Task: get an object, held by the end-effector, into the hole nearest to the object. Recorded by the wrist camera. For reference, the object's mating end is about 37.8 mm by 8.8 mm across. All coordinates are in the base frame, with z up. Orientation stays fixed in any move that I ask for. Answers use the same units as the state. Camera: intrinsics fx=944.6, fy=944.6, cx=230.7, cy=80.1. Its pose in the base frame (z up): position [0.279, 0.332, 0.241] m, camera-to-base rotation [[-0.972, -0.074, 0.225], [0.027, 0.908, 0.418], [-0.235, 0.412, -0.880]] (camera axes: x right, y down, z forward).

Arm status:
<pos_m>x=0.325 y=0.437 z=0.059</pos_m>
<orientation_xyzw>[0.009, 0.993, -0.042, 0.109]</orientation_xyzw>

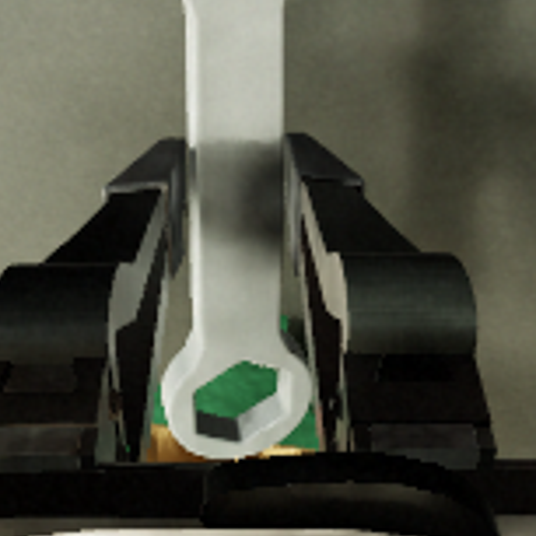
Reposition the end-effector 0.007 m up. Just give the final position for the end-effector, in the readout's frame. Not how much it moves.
x=0.325 y=0.437 z=0.066
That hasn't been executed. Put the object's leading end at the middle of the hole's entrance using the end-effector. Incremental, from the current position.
x=0.005 y=0.004 z=0.000
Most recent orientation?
[0.009, 0.993, -0.042, 0.109]
